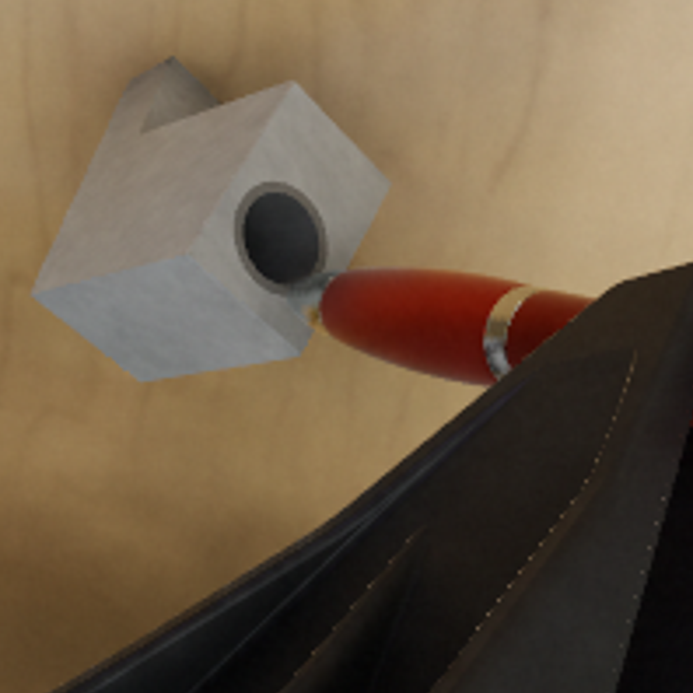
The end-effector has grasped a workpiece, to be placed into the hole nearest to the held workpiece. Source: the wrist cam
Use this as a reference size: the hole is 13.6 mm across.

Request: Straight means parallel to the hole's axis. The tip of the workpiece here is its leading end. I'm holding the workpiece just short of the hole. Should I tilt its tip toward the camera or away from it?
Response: Toward the camera.

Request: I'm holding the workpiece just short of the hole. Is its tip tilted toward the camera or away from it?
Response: Away from the camera.

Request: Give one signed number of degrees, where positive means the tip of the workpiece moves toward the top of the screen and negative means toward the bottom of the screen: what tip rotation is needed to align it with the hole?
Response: -10

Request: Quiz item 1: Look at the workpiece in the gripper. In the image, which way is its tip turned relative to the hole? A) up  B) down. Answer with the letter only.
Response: A

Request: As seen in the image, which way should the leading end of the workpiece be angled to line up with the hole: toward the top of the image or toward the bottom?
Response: bottom

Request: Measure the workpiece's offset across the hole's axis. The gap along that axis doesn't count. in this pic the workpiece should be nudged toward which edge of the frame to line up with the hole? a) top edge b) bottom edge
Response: a

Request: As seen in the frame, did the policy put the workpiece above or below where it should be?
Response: Below

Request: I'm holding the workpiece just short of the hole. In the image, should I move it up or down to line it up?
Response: up
